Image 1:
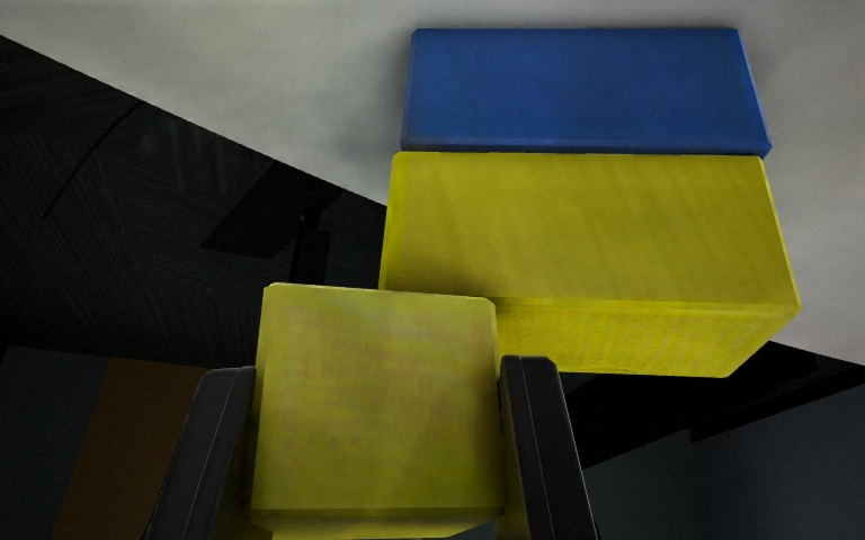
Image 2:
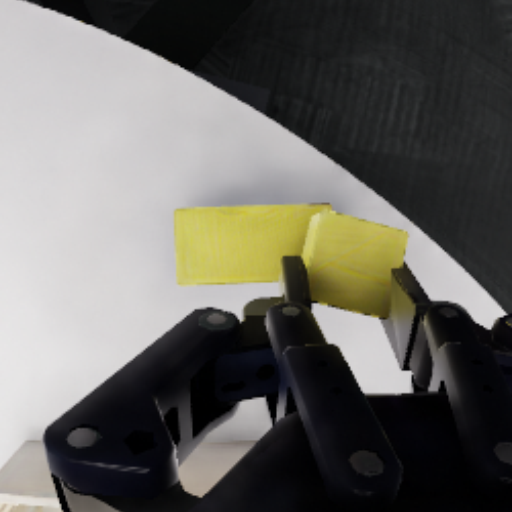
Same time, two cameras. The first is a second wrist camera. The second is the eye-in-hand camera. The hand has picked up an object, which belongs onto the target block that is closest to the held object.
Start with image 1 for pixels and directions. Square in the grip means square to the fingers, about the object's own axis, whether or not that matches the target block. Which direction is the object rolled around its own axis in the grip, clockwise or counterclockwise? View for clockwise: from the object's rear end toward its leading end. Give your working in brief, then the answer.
Across its leading end, its midline runs from (264, 325) to (466, 337)
Square in the fingers, that would run from (266, 334) to (470, 329)
So it's rolled about 12° clockwise
Answer: clockwise
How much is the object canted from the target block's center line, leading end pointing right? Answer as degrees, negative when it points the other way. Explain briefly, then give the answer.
Leading end at (369, 331)
20 mm back along its center line: (367, 470)
If it were straight, that would be at (353, 469)
The difference has a component of 13.6 px right
At about 7.41 px/mm, that's 13.6 / 7.41 = 1.8 mm
Its rear end leans asin(1.8 / 20) = 5° that way, so its leading end points left
Answer: -5
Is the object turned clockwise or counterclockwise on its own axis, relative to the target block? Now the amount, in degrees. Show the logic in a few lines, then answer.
Across its leading end, its midline runs from (264, 325) to (466, 337)
Matched to the target block, that would run from (268, 337) to (471, 326)
So it's rolled about 16° clockwise
Answer: 16 degrees clockwise
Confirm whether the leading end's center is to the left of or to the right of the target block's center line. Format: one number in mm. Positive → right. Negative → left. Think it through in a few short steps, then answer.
Leading end at (369, 331), target block at (571, 343)
Gap along the axis ≈ 2.7 mm
Pushed straight on, it lands at (371, 315)
Its miss has a component of 201.0 px left
Scale that way ≈ 6.44 px/mm
Offset = 201.0 / 6.44 = 31.2 mm
Answer: -31.2
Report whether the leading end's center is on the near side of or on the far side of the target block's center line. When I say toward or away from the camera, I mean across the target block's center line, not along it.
near side
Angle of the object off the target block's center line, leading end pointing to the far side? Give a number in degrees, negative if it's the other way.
-1
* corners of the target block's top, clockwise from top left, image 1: (375, 297), (811, 309), (729, 379), (395, 367)
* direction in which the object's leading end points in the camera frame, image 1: [-0.04, -0.88, 0.47]
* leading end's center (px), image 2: (341, 263)
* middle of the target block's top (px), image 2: (255, 244)
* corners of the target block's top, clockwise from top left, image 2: (172, 207), (333, 202), (336, 279), (175, 287)
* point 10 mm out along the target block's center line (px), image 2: (258, 244)
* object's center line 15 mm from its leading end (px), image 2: (348, 264)
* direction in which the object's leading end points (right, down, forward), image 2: [0.01, 0.01, 1.00]
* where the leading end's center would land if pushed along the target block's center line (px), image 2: (339, 263)
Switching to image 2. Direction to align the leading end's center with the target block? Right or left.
left
